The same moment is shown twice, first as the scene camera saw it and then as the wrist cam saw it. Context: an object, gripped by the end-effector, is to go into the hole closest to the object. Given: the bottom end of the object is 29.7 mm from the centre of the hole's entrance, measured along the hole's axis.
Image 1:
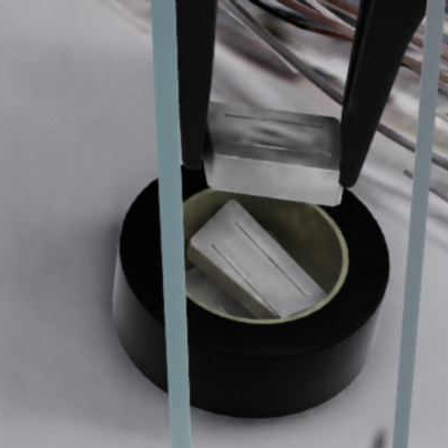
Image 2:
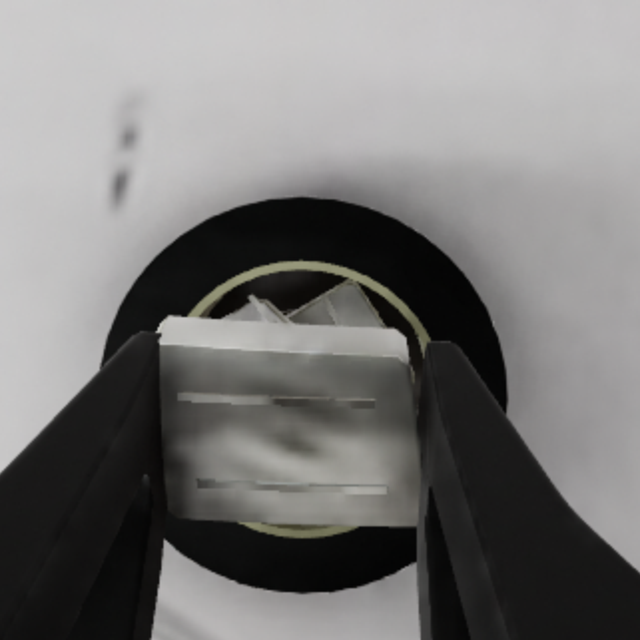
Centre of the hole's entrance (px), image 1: [255, 250]
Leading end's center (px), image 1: [267, 171]
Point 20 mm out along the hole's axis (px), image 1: [266, 185]
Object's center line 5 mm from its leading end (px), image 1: [270, 150]
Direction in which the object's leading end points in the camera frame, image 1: [-0.11, 0.80, 0.59]
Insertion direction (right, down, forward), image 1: [-0.10, 0.63, 0.77]
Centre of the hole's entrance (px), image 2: [301, 403]
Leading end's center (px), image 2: [295, 406]
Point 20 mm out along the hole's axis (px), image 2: [294, 433]
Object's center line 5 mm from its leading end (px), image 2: [293, 426]
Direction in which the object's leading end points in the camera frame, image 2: [0.03, -0.14, 0.99]
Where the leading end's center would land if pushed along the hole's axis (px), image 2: [305, 366]
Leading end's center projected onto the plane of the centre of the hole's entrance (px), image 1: [251, 269]
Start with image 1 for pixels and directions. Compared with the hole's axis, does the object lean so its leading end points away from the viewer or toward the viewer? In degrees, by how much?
14.2 deg toward
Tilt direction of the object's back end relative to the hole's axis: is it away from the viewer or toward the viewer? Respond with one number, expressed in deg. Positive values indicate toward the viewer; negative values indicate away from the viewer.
-14.2
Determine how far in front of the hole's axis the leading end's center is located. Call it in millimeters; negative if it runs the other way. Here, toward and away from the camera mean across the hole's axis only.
5
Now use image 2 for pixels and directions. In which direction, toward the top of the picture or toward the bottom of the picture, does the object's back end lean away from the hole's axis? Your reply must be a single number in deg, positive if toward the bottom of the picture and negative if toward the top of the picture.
14.3
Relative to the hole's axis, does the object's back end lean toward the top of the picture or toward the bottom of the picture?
Down
